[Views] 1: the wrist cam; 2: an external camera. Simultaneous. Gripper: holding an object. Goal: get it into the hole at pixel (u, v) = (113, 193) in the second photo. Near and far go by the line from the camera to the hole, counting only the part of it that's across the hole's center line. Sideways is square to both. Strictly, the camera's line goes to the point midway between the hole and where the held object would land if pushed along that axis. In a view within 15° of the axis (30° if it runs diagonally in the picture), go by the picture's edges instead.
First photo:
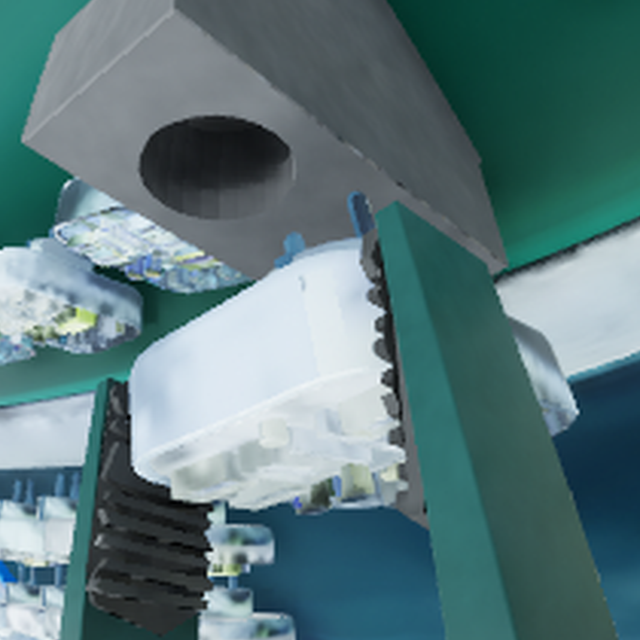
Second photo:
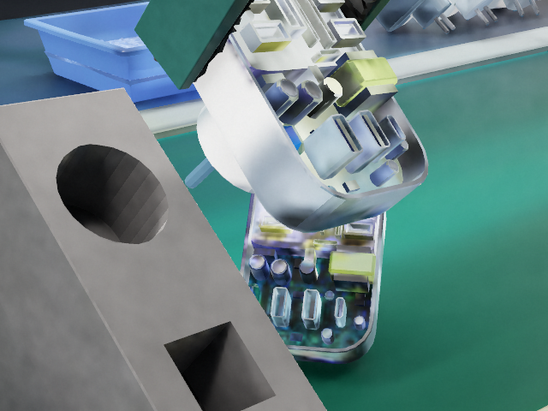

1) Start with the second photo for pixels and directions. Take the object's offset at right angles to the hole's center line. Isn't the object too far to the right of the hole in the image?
Yes

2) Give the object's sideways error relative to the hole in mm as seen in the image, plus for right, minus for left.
+22.7 mm

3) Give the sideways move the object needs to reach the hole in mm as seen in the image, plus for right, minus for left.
-22.7 mm

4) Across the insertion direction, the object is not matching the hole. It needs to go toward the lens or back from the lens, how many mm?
Toward the lens, 11.9 mm.

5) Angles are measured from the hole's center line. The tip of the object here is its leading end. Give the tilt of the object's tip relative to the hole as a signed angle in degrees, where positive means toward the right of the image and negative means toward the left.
-6.4°

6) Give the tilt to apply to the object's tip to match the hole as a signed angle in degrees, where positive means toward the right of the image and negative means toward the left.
+6.4°
